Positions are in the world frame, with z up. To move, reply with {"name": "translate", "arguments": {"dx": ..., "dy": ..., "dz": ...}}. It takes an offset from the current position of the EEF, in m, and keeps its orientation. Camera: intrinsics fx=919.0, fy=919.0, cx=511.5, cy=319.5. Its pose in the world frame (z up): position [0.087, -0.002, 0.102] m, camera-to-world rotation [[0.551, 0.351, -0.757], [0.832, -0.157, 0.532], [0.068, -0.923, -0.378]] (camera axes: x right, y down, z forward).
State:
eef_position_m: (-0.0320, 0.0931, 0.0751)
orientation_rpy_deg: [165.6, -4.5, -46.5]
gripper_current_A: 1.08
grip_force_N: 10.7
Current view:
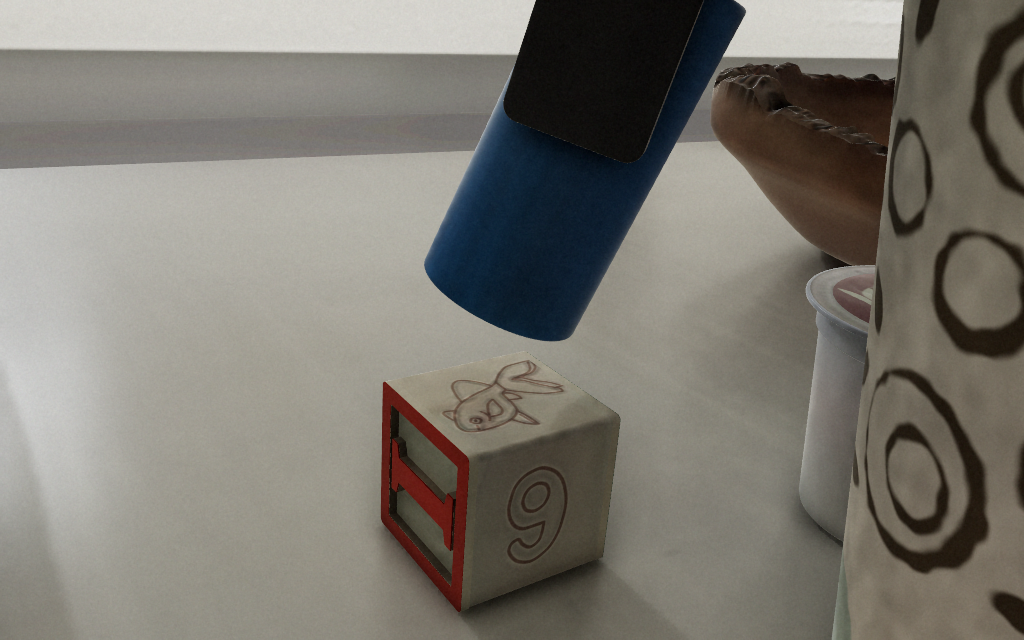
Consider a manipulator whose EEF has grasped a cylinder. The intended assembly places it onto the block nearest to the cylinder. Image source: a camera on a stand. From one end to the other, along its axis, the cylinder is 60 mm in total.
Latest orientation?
[165.6, -4.5, -46.5]

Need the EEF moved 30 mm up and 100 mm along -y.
{"name": "translate", "arguments": {"dx": 0.0000, "dy": -0.1000, "dz": 0.0300}}

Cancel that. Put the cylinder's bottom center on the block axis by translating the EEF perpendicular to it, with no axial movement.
{"name": "translate", "arguments": {"dx": 0.0088, "dy": -0.0045, "dz": 0.0000}}
